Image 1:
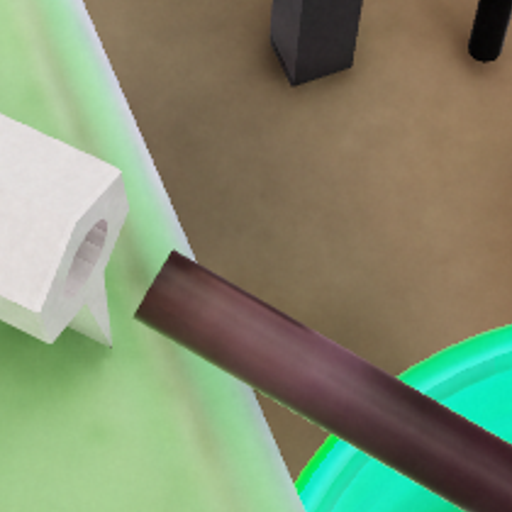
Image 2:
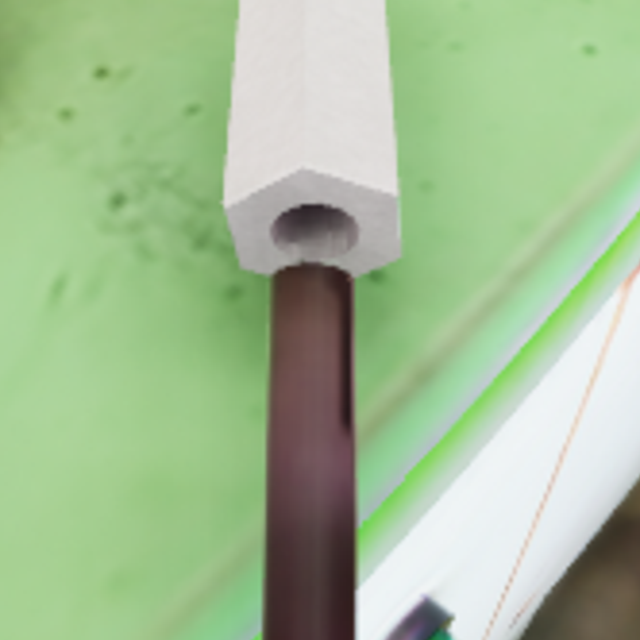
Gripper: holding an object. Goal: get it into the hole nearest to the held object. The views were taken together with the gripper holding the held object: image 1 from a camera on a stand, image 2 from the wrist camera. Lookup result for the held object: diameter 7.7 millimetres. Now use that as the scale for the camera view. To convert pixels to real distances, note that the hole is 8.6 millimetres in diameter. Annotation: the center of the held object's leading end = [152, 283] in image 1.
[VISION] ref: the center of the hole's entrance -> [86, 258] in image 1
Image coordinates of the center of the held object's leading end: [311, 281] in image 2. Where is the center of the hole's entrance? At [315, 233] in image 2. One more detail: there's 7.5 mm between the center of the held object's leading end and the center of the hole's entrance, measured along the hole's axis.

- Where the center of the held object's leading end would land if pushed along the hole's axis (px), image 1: [83, 250]
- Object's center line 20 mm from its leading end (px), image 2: [310, 500]
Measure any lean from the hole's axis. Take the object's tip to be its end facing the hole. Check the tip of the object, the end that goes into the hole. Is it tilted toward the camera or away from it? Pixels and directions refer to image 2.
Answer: Toward the camera
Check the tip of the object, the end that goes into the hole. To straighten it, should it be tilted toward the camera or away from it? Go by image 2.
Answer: Away from it
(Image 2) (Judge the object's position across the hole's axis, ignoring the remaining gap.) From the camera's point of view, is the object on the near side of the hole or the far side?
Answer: The near side.
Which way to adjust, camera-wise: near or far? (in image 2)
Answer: Far.
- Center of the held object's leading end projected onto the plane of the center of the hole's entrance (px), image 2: [312, 218]
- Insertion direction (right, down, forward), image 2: [0.02, -0.80, 0.60]
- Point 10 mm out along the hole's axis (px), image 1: [177, 302]
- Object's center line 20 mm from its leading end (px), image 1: [337, 390]
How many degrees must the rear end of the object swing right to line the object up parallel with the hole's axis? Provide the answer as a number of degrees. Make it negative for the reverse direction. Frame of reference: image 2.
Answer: 0
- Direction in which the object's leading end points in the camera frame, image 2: [0.01, -0.91, 0.42]
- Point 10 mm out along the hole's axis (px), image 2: [314, 319]
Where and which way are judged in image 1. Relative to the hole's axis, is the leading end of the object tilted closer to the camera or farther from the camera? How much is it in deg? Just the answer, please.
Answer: 11° closer
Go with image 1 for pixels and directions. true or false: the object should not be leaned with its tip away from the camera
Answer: false
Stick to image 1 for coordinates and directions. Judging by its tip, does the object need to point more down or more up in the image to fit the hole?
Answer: down
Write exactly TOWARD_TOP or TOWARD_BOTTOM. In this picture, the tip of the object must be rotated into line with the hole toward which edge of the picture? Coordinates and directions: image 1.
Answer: TOWARD_BOTTOM
